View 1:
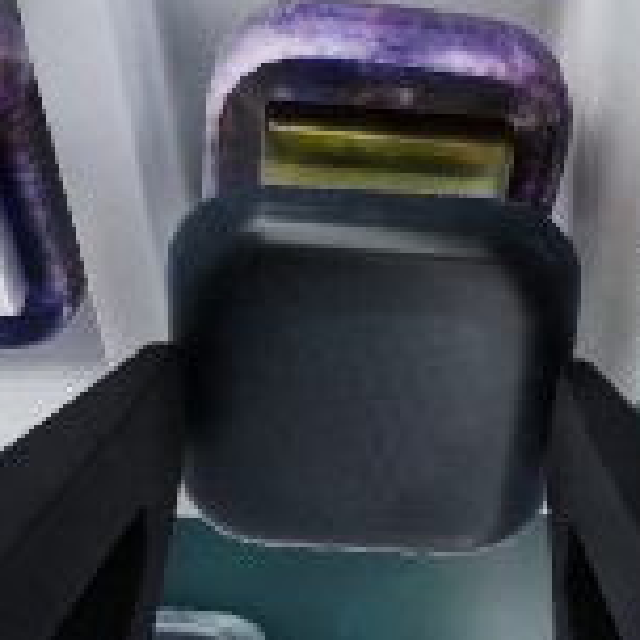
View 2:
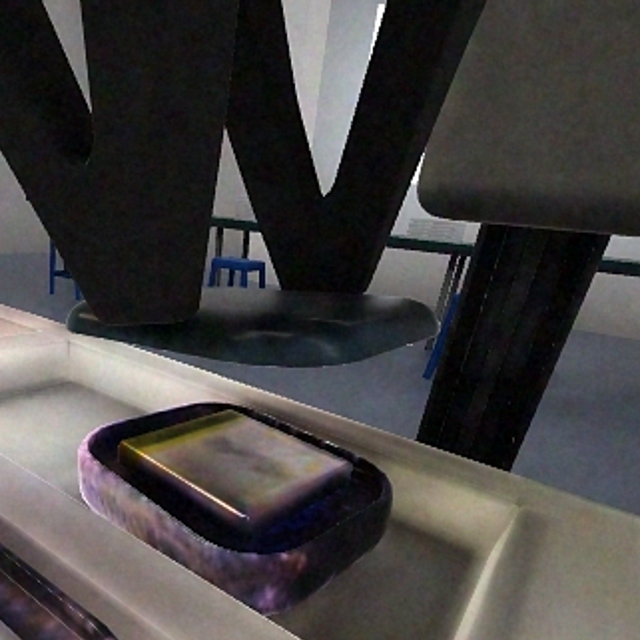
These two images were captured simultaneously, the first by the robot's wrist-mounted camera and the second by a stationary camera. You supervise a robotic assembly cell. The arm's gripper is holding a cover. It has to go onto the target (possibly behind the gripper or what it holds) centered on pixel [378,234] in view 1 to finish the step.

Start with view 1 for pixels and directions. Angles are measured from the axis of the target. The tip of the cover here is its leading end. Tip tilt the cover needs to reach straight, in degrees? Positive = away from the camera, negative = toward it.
-6°
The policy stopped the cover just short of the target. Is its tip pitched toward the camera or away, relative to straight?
Its tip is pitched away from the camera.
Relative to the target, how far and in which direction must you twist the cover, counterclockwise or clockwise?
Twist it 3° clockwise.
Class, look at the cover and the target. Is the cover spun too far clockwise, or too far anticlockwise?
anticlockwise
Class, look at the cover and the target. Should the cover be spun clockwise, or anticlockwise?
clockwise
